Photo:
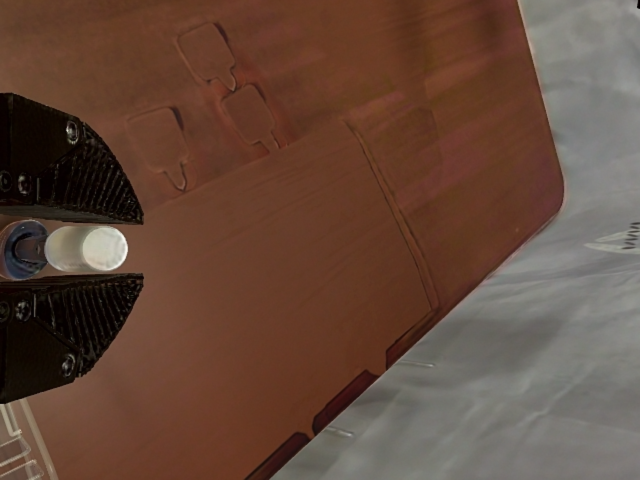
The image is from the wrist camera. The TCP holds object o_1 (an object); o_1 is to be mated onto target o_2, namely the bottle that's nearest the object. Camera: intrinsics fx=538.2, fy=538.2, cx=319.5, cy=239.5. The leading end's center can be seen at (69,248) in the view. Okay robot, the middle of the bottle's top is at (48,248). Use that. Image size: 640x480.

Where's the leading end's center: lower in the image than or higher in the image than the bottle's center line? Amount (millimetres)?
0.4 mm lower

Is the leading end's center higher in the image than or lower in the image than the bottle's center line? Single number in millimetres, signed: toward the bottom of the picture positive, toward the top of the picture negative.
0.4
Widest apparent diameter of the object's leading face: 49 px
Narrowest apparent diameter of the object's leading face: 45 px

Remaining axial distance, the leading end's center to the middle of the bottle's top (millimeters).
Can't tell exactly when looking along the axis: probably 38 to 67 mm. A look from the side would help.
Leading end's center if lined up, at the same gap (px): (81,247)
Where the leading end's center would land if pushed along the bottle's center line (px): (38,249)
